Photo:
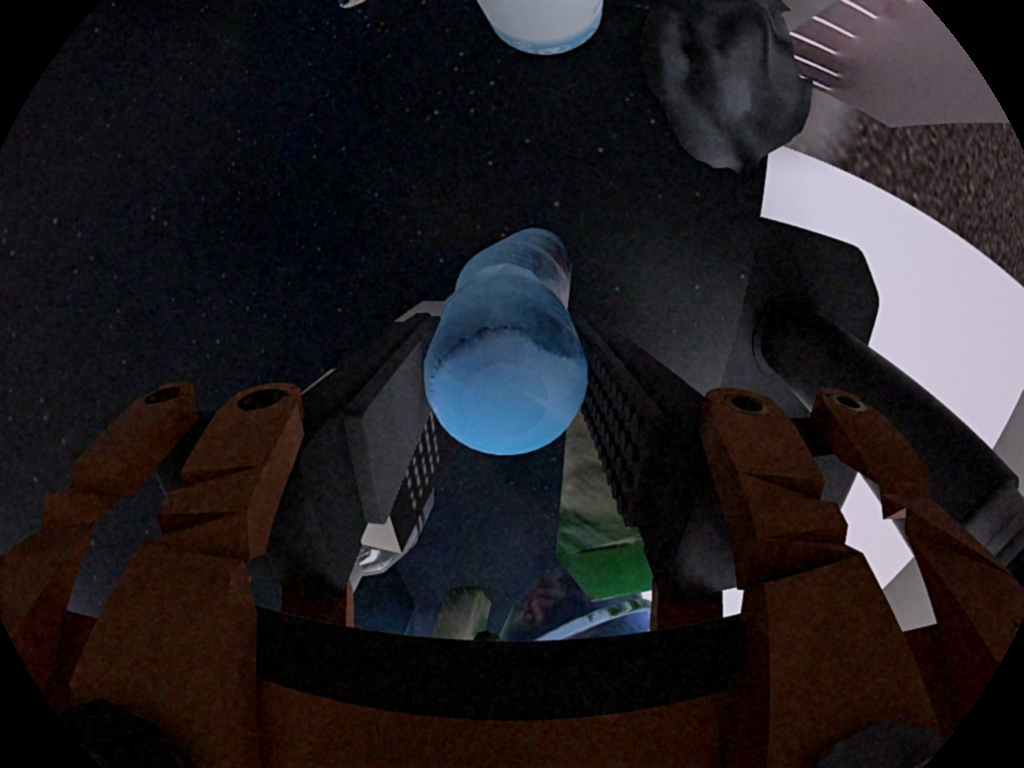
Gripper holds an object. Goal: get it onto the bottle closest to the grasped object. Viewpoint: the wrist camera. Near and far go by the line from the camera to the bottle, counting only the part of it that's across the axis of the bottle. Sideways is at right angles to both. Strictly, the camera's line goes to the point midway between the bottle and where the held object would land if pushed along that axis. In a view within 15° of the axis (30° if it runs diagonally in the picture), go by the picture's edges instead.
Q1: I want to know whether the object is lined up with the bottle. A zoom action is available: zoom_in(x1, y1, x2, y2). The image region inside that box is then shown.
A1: zoom_in(380, 170, 640, 430)
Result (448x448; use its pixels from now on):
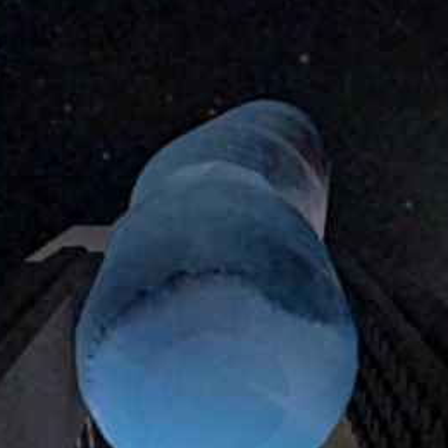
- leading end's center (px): (217, 294)
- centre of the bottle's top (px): (187, 280)
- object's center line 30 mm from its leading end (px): (215, 389)
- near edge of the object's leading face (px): (276, 195)
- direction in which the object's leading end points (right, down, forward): [-0.01, -0.49, 0.87]
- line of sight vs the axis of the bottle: 23.3°
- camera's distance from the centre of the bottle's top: 11.7 cm
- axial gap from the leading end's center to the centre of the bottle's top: 5.8 mm
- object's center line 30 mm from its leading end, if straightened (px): (175, 378)
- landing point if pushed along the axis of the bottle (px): (223, 283)
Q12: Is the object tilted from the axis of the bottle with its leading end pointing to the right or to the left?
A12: left
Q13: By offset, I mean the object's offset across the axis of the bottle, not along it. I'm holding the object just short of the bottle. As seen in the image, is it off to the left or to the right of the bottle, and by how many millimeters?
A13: To the right, 5.6 mm
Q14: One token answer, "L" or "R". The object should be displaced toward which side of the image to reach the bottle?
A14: L
